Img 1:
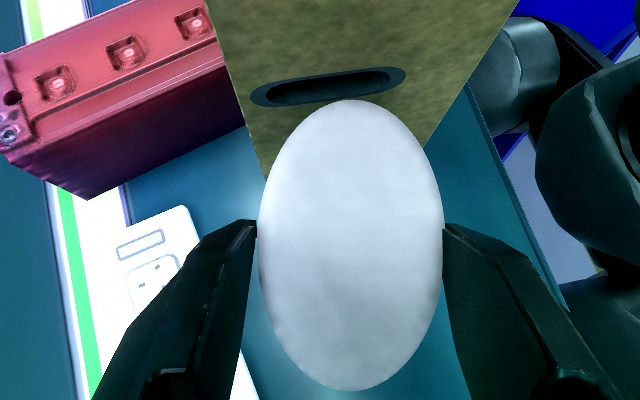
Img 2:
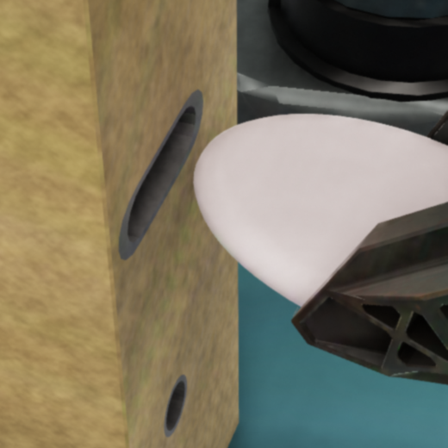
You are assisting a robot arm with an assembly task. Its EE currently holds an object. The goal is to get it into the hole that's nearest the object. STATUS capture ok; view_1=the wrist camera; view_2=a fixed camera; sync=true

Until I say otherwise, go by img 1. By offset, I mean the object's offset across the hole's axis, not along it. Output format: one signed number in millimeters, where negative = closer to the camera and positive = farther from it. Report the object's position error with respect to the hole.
-1.9
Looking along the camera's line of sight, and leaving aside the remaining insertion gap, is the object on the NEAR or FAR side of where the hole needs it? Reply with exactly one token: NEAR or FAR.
NEAR
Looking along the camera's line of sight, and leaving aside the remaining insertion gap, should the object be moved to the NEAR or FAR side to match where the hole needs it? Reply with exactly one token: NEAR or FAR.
FAR
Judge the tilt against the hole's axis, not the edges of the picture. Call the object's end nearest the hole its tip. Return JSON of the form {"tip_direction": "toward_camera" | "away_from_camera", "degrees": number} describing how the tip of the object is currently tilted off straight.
{"tip_direction": "toward_camera", "degrees": 4.3}
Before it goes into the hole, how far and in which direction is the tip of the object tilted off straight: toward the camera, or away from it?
4.3° toward the camera
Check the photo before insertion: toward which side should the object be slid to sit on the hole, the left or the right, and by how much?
The left, 6.4 mm
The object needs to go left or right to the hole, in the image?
Left
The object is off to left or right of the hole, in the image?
Right
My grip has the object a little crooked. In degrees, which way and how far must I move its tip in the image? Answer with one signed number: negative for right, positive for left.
11.7°
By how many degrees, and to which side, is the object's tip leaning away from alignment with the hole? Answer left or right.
11.7 degrees, right
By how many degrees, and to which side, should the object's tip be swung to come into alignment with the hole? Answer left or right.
11.7 degrees, left
